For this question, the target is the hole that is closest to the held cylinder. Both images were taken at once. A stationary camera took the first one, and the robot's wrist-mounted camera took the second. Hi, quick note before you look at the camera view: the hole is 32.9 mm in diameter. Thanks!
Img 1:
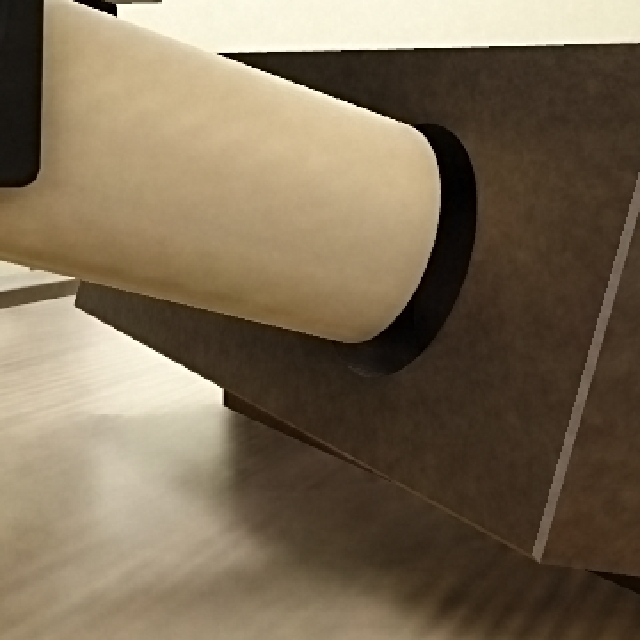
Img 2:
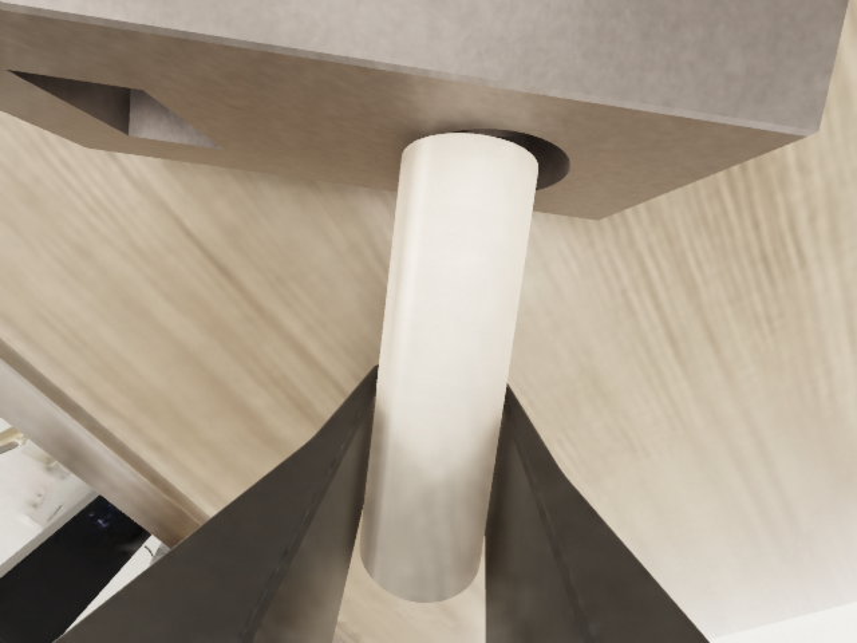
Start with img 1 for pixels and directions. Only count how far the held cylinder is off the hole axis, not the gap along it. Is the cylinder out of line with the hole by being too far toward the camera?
No
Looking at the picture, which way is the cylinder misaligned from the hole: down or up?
Up
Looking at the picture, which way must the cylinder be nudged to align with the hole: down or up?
Down
